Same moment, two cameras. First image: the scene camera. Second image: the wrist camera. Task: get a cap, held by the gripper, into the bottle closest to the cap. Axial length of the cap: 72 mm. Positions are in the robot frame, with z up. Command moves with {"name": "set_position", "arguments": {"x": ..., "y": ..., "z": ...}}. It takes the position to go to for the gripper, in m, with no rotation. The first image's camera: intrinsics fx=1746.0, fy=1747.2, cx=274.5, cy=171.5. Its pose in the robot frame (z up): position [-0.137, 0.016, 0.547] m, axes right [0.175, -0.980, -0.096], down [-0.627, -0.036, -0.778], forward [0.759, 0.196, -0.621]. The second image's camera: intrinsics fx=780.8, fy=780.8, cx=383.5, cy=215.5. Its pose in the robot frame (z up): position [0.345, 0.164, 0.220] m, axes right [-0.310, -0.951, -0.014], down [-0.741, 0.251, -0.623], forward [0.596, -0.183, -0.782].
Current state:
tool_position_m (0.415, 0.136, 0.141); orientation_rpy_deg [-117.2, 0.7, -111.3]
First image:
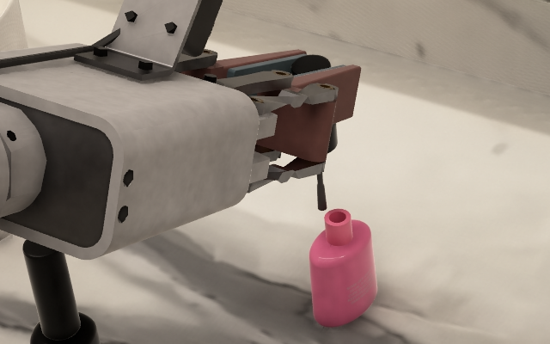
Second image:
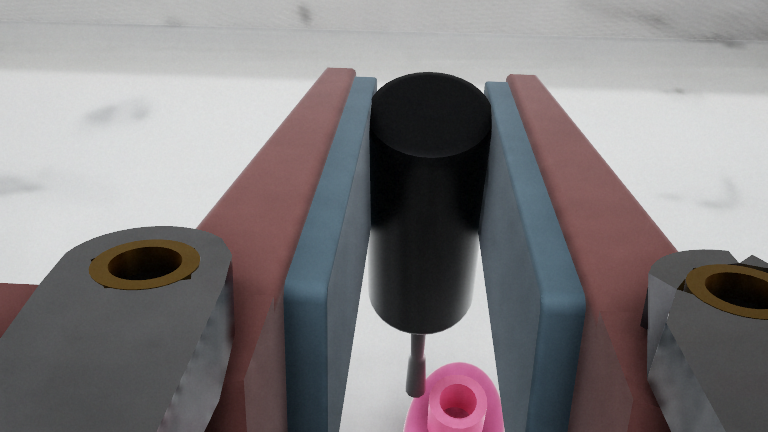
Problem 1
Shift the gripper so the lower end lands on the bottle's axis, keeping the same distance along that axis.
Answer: {"name": "set_position", "arguments": {"x": 0.410, "y": 0.129, "z": 0.141}}
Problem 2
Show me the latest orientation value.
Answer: [-117.2, 0.7, -111.3]
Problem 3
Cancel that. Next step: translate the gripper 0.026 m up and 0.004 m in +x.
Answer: {"name": "set_position", "arguments": {"x": 0.419, "y": 0.136, "z": 0.167}}
